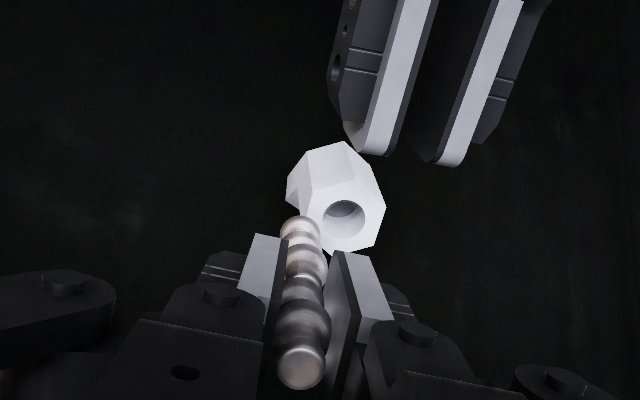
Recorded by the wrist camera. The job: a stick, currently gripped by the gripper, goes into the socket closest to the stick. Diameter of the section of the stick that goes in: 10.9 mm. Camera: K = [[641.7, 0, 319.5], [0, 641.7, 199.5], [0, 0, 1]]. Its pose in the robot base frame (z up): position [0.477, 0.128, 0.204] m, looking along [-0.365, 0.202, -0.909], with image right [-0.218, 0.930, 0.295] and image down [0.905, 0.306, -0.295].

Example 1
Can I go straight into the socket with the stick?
Not yet. Swing the stick's back end 12.2 deg farther from the camera, pivoting on its leading end. Shift the stick 12.4 mm right and 1.1 mm closer to the camera. Then push it straight in.

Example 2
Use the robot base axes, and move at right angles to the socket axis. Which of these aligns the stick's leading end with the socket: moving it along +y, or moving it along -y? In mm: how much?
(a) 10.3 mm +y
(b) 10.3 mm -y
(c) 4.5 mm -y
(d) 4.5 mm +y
a

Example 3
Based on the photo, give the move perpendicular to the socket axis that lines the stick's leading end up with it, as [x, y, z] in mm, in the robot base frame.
[-5.1, 10.3, 4.8]

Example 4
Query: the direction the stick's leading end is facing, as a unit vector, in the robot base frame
[-0.54, 0.11, -0.84]

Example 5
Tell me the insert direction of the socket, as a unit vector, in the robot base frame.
[-0.68, 0.00, -0.73]
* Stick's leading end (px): (300, 234)
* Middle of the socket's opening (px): (343, 219)
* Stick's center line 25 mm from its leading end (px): (300, 262)
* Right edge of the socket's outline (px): (365, 216)
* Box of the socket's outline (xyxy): [322, 199, 365, 238]
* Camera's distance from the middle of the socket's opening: 17.6 cm
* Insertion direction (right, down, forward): [-0.07, -0.40, 0.91]
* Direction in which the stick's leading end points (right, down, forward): [-0.03, -0.20, 0.98]
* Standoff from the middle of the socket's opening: 2.8 mm
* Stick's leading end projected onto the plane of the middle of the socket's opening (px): (299, 230)
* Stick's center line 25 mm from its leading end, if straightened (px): (304, 282)
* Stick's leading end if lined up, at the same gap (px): (344, 224)
